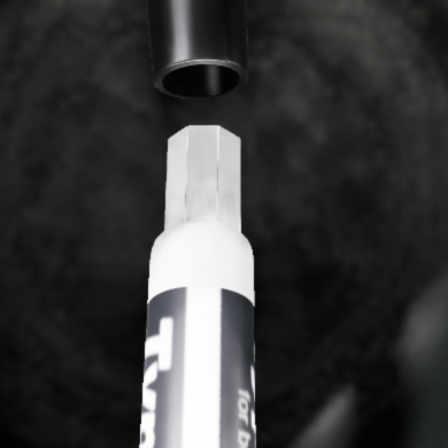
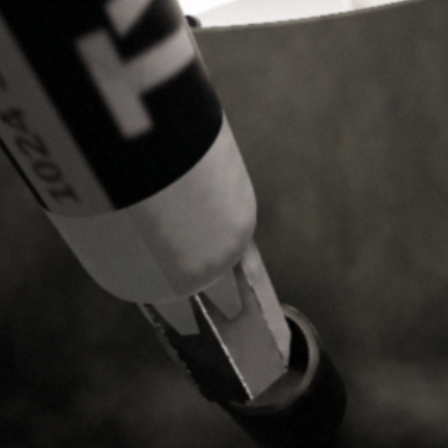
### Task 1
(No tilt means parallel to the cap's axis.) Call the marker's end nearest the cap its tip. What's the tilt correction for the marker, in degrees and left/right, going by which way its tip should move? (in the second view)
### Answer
2° left

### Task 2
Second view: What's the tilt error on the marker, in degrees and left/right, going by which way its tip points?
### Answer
2° right

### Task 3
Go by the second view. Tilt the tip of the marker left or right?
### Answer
Left

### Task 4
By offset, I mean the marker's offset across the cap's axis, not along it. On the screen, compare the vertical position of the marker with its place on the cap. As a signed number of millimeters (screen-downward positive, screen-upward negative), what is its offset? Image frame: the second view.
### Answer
+3.1 mm

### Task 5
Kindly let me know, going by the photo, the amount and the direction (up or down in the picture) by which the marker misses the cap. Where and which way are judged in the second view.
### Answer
Down, 3.1 mm

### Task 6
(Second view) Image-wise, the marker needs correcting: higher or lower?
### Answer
Higher

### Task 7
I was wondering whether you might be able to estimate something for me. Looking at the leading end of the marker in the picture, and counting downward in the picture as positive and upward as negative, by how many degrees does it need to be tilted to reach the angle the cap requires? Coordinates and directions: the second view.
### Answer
-16°
